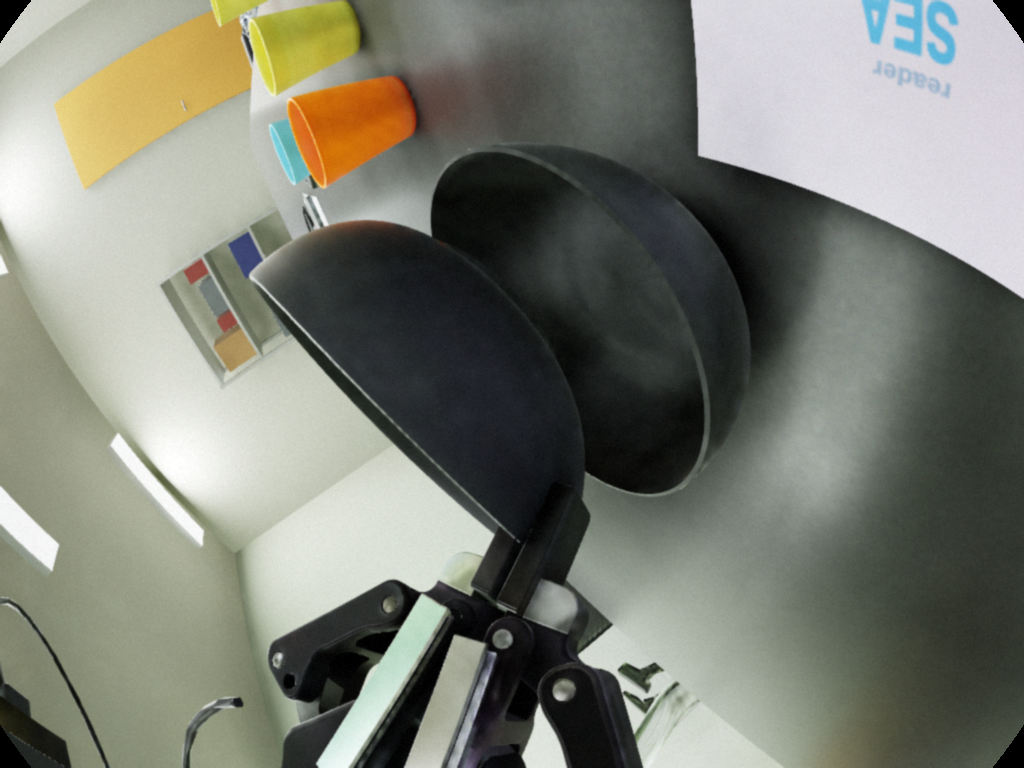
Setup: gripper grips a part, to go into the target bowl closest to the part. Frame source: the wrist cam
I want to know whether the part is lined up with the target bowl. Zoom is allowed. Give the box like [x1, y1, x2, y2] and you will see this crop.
[210, 0, 830, 620]
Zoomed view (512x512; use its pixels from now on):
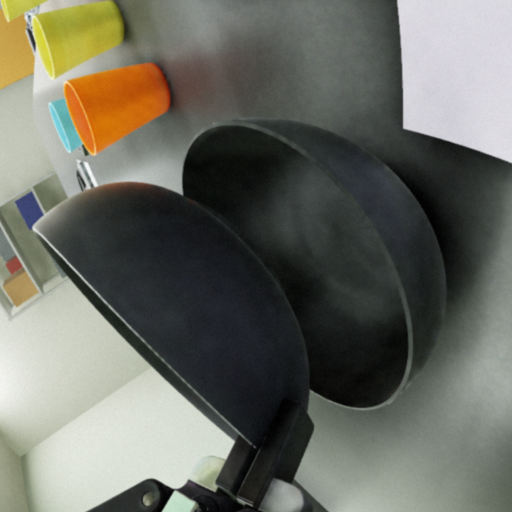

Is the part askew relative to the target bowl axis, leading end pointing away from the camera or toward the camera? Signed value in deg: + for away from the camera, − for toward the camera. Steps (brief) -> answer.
If it were straight, the part would be seen about 70° from end-on
It's seen about 69° from end-on
Its rear end leans 70 - 69 = 1° toward the camera, so its leading end points away from the camera
Answer: 1

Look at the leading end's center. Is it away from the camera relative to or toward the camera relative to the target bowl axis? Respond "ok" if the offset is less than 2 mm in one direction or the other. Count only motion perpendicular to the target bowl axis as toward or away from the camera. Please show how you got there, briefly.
Leading end at (221, 266), target bowl at (274, 281)
Gap along the axis ≈ 14.6 mm
Pushed straight in, it lands at (242, 253)
Its miss has a component of 12.4 px away from the camera
Scale that way ≈ 0.77 px/mm
Offset = 12.4 / 0.77 = 16.1 mm
Answer: Away

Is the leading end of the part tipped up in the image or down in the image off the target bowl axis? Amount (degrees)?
Up, 12 degrees
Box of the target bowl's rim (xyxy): [188, 126, 407, 407]
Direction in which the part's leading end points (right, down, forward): [0.64, -0.70, 0.32]
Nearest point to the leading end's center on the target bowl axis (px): (252, 296)
